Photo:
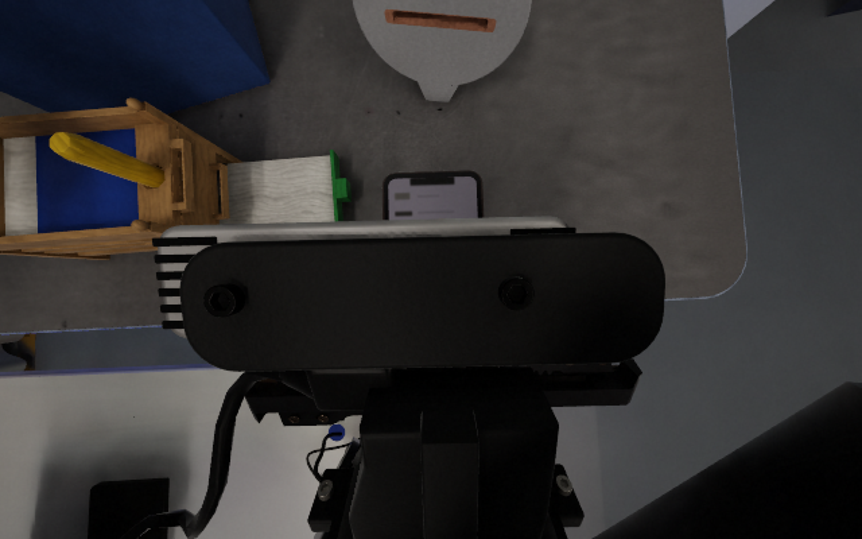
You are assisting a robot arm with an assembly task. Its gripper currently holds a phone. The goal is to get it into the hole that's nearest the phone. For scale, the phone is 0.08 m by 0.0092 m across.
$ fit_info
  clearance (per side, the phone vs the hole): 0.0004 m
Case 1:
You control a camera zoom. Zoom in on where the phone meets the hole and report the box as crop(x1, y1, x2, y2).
crop(220, 0, 590, 370)
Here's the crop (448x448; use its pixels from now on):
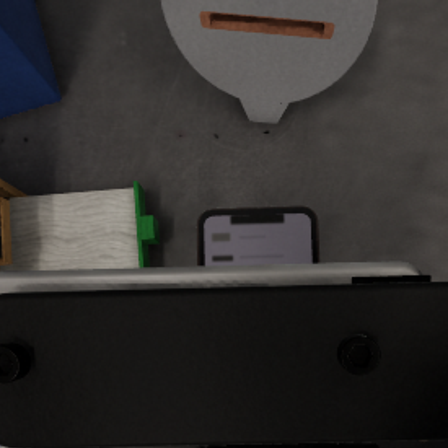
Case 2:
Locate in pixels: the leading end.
(256, 208)
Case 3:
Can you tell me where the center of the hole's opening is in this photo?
(266, 25)
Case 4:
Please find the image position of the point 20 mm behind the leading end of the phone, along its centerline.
(257, 238)
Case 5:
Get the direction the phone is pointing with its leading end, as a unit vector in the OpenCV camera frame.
[-0.03, -1.00, 0.05]
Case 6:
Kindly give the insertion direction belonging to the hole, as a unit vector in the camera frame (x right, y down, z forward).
[0.09, -1.00, 0.04]
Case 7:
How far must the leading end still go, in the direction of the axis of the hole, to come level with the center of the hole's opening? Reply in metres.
0.134 m
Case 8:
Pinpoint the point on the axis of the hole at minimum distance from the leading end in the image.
(249, 212)
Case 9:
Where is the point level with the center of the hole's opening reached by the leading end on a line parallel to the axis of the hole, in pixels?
(274, 16)
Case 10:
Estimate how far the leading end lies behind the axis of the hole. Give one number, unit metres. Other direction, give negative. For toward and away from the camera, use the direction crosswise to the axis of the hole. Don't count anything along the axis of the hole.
-0.007
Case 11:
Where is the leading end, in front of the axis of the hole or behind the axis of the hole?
in front
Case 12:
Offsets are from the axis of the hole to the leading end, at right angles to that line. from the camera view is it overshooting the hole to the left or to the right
to the right
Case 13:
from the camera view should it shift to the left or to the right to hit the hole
to the left
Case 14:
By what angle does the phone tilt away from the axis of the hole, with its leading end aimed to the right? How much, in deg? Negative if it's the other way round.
-7
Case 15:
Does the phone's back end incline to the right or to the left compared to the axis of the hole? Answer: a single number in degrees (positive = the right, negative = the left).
7
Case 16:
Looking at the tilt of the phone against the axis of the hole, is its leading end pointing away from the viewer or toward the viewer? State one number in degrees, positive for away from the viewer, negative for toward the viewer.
1
